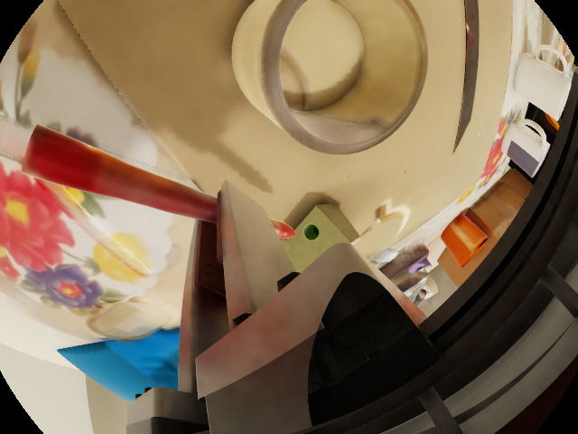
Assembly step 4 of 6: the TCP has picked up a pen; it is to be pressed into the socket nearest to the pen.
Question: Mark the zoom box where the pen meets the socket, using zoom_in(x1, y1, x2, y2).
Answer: zoom_in(250, 180, 350, 280)
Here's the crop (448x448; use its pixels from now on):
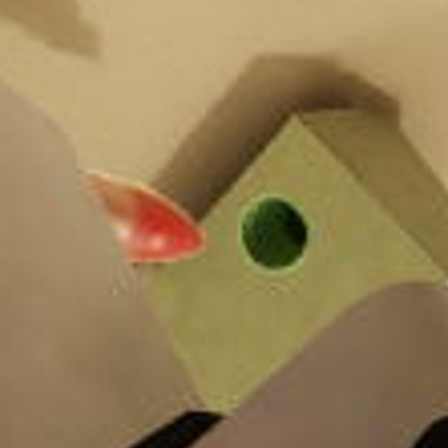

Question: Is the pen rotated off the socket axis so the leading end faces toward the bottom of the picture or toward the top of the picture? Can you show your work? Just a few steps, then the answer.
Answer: Leading end at (193, 241)
20 mm back along its center line: (134, 224)
If it were straight, that would be at (124, 262)
The difference has a component of 32.9 px toward the top of the picture
At about 7.23 px/mm, that's 32.9 / 7.23 = 4.6 mm
Its back end leans asin(4.6 / 20) = 13° that way, so its leading end points toward the bottom of the picture
Answer: Down

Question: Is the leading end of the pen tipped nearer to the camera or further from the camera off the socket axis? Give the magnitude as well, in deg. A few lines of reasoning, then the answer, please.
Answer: Leading end at (193, 241)
20 mm back along its center line: (134, 224)
If it were straight, that would be at (124, 262)
The difference has a component of 17.7 px nearer to the camera
At about 6.04 px/mm, that's 17.7 / 6.04 = 2.9 mm
Its back end leans asin(2.9 / 20) = 8° that way, so its leading end points further from the camera
Answer: 8° further

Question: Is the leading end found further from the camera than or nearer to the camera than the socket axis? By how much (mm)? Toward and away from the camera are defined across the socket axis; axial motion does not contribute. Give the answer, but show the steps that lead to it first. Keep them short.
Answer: Leading end at (193, 241), socket at (273, 234)
Gap along the axis ≈ 32.0 mm
Pushed straight in, it lands at (277, 216)
Its miss has a component of 8.7 px nearer to the camera
Scale that way ≈ 4.92 px/mm
Offset = 8.7 / 4.92 = 1.8 mm
Answer: 1.8 mm nearer
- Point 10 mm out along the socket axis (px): (250, 242)
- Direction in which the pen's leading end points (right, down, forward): [0.43, 0.19, 0.89]
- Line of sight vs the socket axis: 25°
